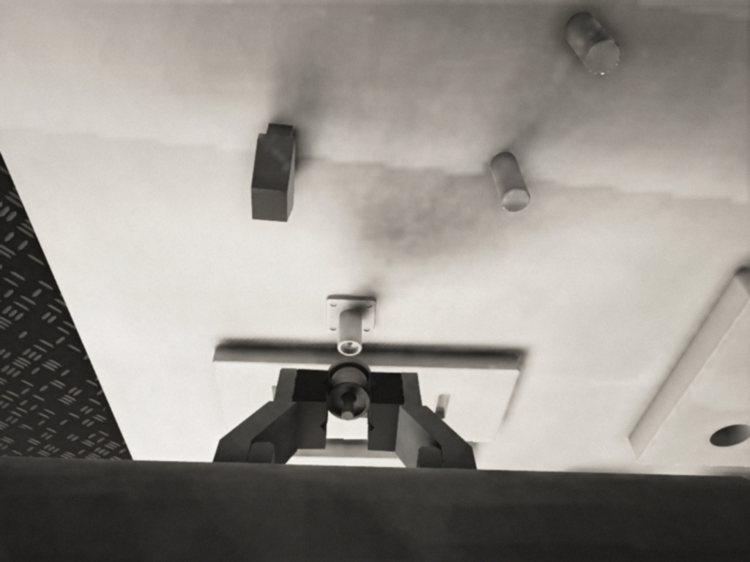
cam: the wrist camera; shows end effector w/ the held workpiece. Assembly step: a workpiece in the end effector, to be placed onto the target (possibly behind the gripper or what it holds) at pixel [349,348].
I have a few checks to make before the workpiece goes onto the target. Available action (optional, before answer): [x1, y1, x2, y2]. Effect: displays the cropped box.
[250, 260, 450, 460]
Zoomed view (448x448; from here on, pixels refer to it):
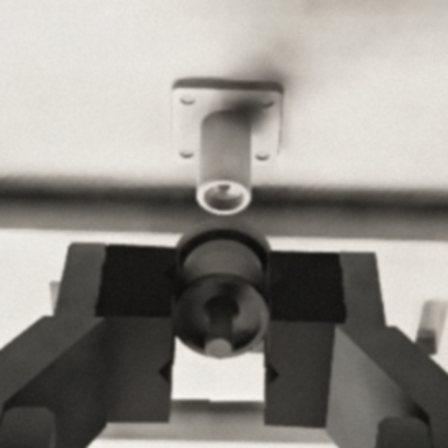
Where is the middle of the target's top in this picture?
x=223, y=197
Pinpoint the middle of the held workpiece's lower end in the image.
x=223, y=260
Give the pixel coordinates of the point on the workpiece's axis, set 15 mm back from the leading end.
x=220, y=318
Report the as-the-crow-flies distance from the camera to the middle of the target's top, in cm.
19.6 cm
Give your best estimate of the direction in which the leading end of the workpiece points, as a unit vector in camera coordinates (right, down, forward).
[-0.02, -0.35, 0.94]
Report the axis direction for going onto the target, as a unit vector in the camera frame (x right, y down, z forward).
[-0.01, -0.67, 0.74]
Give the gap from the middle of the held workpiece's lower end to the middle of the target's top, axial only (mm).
13.2
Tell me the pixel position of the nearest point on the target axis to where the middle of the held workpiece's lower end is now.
x=221, y=267
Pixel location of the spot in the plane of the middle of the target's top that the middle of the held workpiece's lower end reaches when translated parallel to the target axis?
x=225, y=191
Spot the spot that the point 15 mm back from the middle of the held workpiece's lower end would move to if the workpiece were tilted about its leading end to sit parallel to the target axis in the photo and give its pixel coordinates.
x=220, y=348
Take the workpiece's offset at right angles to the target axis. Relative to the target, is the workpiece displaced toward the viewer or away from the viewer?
Toward the viewer
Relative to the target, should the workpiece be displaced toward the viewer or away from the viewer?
Away from the viewer
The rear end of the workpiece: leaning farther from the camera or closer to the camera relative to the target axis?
Closer
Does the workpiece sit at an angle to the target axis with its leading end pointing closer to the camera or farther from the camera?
Farther
